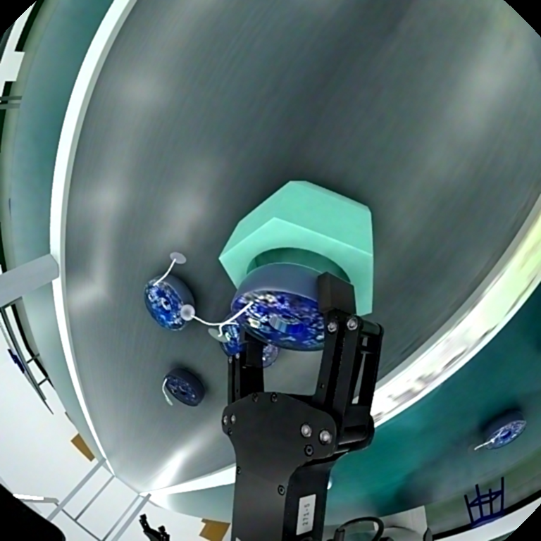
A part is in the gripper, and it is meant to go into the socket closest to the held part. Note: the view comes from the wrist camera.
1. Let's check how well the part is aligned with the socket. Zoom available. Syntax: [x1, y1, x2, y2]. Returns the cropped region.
[210, 150, 430, 370]
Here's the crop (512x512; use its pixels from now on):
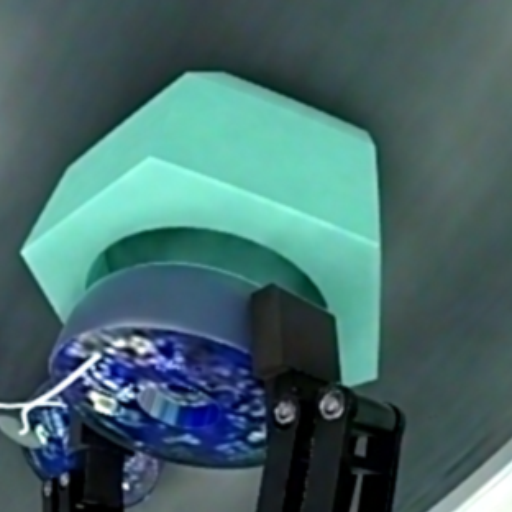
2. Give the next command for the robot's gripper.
Move the part 1 mm right. Then push it straight in.
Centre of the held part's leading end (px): (196, 342)
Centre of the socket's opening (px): (205, 319)
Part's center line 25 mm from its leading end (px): (173, 427)
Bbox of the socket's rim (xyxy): [85, 226, 331, 387]
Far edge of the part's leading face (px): (181, 399)
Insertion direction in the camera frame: [0.26, -0.74, 0.62]
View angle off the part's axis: 55.2 degrees
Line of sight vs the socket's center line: 53.4 degrees
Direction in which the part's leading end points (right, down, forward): [0.27, -0.73, 0.63]
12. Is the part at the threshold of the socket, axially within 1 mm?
No
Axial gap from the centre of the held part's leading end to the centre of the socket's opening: 8 mm
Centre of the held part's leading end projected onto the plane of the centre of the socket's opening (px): (202, 319)
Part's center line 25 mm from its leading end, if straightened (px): (173, 428)
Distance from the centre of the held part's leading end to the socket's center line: 1 mm
